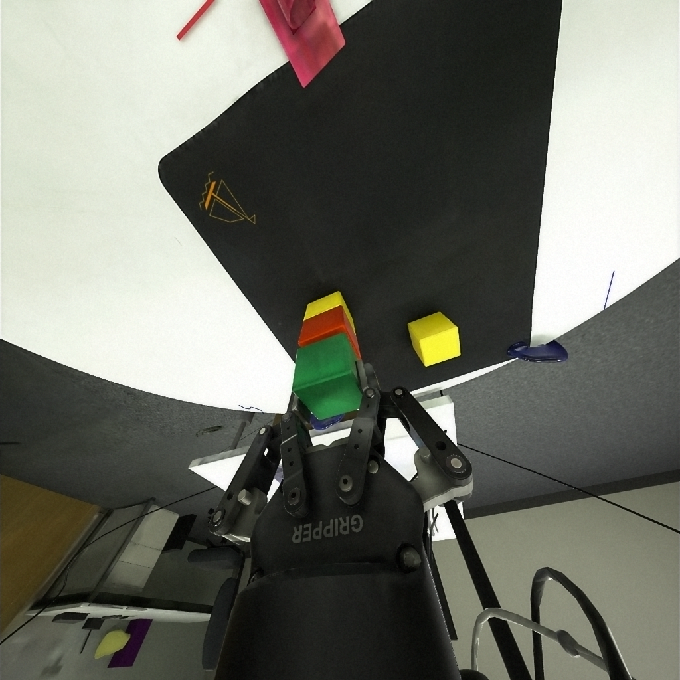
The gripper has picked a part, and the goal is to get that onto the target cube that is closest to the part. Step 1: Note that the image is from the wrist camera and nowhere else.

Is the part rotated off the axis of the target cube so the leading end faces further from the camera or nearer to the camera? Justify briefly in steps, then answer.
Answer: If it were straight, the part would be seen about 37° from end-on
It's seen about 43° from end-on
Its tail end leans 43 - 37 = 6° further from the camera, so its leading end points nearer to the camera
So: nearer
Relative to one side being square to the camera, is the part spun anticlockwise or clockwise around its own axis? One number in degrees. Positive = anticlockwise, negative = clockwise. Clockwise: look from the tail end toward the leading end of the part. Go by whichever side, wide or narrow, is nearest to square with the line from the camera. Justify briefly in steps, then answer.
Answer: Across its leading end, its midline runs from (308, 364) to (353, 349)
Square to the camera, that would run from (306, 358) to (354, 355)
So it's rolled about 21° anticlockwise
So: +21
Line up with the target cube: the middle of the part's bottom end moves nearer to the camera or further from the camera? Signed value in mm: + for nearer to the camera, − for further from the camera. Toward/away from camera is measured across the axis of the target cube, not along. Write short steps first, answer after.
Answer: Leading end at (330, 357), target cube at (330, 353)
Gap along the axis ≈ 3.1 mm
Pushed straight on, it lands at (330, 355)
Its miss has a component of 2.3 px further from the camera
Scale that way ≈ 0.8 px/mm
Offset = 2.3 / 0.8 = 2.9 mm
So: +2.9
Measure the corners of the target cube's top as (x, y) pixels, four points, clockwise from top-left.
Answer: (297, 343), (343, 324), (361, 362), (319, 376)
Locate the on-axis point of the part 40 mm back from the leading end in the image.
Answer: (332, 389)
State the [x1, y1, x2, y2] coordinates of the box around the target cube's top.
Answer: [297, 324, 361, 376]
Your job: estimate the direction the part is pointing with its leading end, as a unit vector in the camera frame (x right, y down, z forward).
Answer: [-0.07, -0.61, 0.79]
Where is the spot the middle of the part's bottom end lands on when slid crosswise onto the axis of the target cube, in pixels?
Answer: (330, 354)
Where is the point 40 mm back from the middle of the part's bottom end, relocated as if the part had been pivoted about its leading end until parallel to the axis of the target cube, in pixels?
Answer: (330, 386)
